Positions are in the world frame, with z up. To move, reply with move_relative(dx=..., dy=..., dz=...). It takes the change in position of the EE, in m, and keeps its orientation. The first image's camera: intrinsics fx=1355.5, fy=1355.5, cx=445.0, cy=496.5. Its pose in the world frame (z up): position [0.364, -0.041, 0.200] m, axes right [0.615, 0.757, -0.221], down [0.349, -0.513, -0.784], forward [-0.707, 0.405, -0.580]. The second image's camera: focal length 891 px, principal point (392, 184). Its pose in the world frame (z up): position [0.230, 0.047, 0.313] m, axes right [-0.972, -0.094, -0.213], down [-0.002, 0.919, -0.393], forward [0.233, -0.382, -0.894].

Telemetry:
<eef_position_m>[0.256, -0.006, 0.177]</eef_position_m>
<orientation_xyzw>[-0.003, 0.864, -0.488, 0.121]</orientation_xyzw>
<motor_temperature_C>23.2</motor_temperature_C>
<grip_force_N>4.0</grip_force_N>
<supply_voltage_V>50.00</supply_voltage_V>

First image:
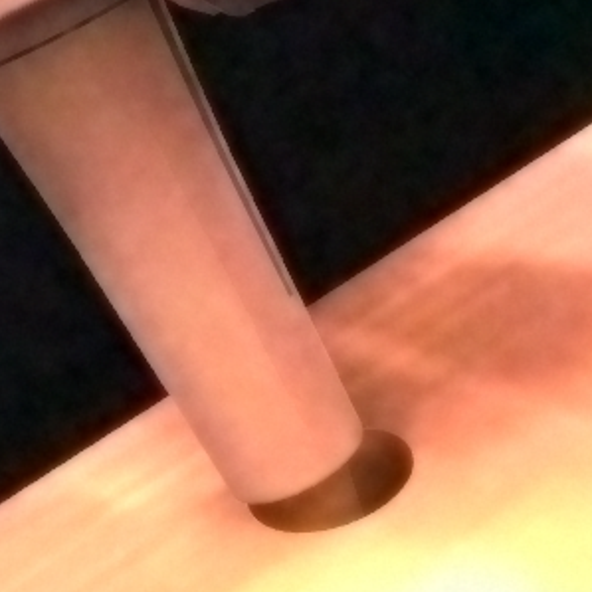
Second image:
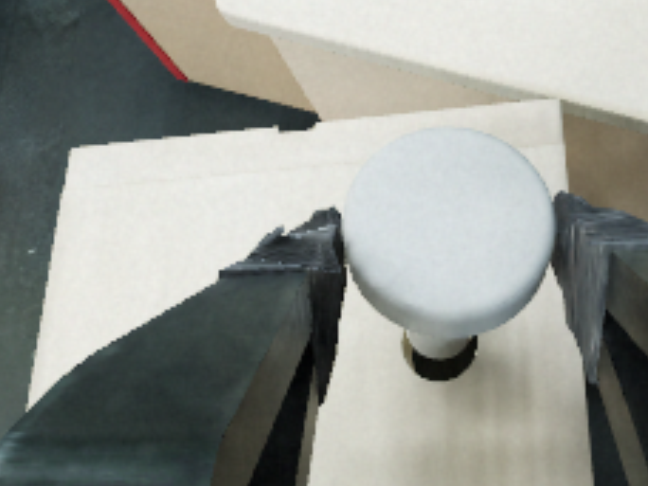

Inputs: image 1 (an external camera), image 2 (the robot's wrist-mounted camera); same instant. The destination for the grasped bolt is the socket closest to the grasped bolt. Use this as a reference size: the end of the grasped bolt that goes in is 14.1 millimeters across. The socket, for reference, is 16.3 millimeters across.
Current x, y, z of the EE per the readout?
[0.256, -0.006, 0.177]
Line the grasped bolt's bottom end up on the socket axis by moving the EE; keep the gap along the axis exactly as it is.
move_relative(dx=0.000, dy=0.002, dz=0.000)
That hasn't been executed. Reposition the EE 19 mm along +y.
move_relative(dx=0.000, dy=0.019, dz=0.000)
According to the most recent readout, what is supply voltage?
50.00 V
